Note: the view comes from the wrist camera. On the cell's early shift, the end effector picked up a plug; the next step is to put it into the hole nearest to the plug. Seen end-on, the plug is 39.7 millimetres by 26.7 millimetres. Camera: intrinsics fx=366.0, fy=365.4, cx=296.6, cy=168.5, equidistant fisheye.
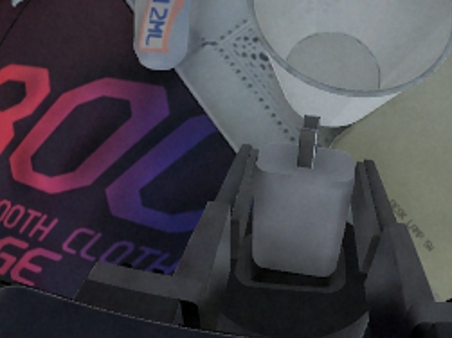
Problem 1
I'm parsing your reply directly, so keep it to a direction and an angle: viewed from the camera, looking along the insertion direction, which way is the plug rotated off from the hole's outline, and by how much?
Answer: clockwise 5.1°
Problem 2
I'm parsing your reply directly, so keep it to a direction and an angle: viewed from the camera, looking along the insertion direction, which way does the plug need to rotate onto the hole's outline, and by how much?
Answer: counterclockwise 5.1°
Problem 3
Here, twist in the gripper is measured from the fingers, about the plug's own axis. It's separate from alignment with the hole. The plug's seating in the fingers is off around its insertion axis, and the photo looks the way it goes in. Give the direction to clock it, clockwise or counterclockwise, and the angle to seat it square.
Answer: counterclockwise, 5.7°
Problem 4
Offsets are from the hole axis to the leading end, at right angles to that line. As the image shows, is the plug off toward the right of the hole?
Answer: Yes
